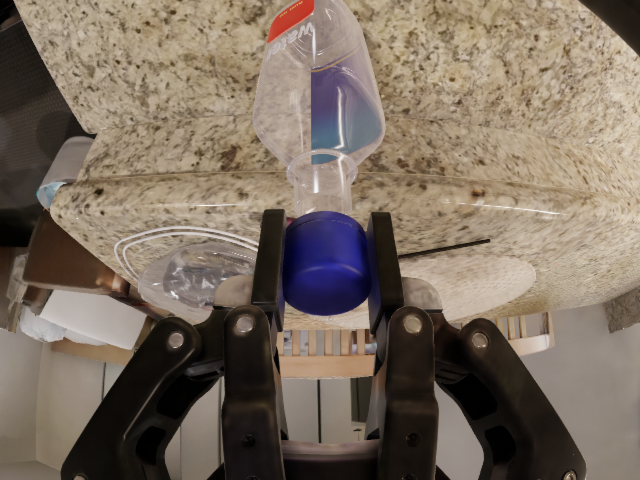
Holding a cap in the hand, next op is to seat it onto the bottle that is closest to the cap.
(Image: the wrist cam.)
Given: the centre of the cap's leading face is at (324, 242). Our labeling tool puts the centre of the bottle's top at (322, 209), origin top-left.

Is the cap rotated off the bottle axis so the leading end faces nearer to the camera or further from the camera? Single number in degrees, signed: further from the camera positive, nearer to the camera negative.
17
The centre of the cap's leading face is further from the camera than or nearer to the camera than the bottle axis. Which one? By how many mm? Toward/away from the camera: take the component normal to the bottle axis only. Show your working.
Leading end at (324, 242), bottle at (322, 209)
Gap along the axis ≈ 21.6 mm
Pushed straight on, it lands at (323, 193)
Its miss has a component of 15.4 px nearer to the camera
Scale that way ≈ 1.34 px/mm
Offset = 15.4 / 1.34 = 11.5 mm
=> nearer, 11.5 mm
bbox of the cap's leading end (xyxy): [282, 210, 366, 268]
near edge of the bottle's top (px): (322, 191)
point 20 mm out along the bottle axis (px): (324, 251)
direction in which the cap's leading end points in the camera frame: [-0.01, -0.72, 0.70]
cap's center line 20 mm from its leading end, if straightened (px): (325, 294)
